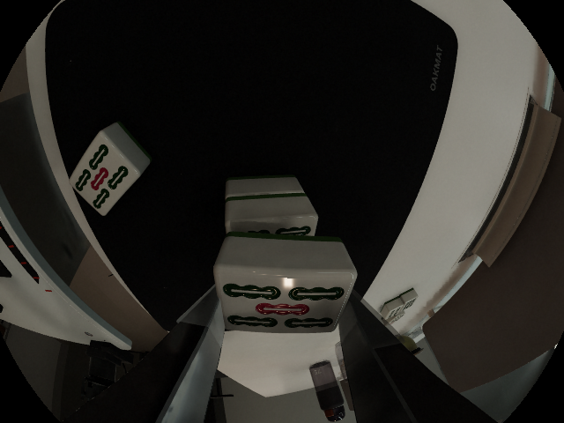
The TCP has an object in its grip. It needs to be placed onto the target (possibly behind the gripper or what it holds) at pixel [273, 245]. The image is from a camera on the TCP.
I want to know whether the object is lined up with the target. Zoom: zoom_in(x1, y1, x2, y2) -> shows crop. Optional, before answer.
zoom_in(160, 140, 350, 330)
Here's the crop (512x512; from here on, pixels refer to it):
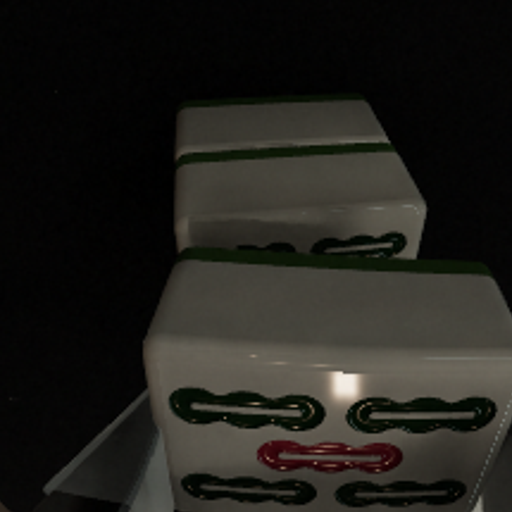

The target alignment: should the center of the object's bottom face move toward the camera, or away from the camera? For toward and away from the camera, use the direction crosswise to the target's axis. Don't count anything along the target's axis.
Away

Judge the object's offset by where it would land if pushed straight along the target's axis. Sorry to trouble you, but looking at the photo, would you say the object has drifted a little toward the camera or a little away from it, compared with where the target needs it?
toward

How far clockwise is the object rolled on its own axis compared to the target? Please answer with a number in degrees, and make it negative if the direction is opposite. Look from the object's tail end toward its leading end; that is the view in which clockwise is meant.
+1

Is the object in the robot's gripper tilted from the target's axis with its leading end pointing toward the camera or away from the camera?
Away

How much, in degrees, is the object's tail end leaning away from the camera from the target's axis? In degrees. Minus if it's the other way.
-14

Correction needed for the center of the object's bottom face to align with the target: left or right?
Left

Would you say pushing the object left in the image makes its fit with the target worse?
No

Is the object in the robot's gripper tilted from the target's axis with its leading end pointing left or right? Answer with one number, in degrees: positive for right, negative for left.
+8

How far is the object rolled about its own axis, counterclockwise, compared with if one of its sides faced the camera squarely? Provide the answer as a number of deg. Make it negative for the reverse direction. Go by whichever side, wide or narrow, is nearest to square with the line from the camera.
-6

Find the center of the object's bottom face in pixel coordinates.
(328, 345)

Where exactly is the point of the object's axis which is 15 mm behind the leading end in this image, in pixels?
(331, 418)

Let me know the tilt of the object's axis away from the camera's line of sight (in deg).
40

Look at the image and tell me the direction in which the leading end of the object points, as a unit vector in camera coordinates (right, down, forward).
[-0.02, -0.41, 0.91]

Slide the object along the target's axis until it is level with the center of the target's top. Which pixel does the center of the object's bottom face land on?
(305, 257)

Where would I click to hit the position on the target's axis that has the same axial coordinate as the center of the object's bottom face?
(326, 370)

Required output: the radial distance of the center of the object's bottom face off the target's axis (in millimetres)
6.6
